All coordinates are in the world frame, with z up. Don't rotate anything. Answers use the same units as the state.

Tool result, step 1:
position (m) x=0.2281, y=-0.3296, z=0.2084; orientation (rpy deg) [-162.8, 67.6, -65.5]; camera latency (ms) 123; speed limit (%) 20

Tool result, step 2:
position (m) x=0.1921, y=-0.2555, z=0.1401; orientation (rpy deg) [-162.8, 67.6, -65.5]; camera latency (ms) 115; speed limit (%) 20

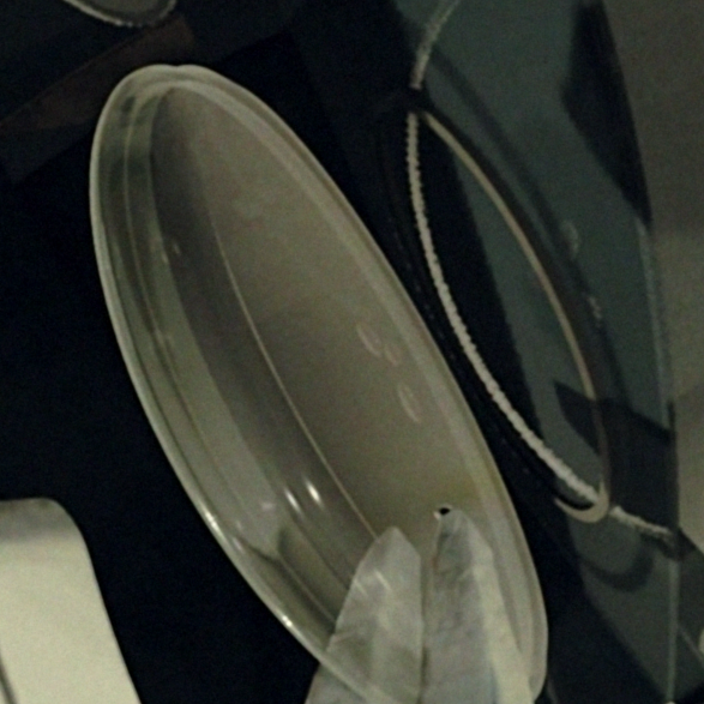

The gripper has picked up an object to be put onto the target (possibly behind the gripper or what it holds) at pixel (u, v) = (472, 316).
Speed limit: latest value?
20%

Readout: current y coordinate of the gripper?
-0.2555

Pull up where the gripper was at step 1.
x=0.2281, y=-0.3296, z=0.2084
